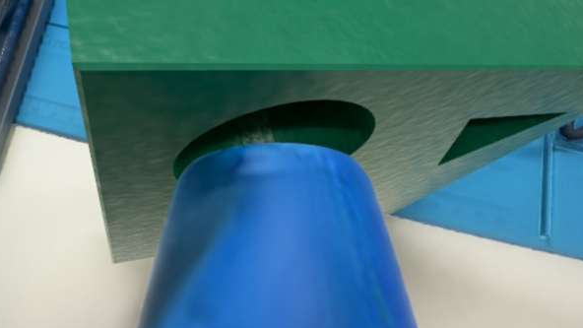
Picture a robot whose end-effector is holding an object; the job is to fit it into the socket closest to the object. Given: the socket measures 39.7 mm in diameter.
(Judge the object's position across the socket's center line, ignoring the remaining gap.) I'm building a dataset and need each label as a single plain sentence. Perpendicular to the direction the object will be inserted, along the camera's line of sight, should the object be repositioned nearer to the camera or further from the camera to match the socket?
It should be repositioned further from the camera.
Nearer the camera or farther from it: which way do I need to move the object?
Farther from it.
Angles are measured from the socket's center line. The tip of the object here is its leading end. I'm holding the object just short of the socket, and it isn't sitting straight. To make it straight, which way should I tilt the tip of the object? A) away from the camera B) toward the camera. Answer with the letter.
B
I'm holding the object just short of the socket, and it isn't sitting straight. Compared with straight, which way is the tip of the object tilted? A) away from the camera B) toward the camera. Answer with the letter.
A
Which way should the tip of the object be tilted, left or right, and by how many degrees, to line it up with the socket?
Left, 12.3 degrees
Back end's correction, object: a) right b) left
a
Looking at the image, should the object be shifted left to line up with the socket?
No
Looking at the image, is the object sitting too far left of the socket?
Yes
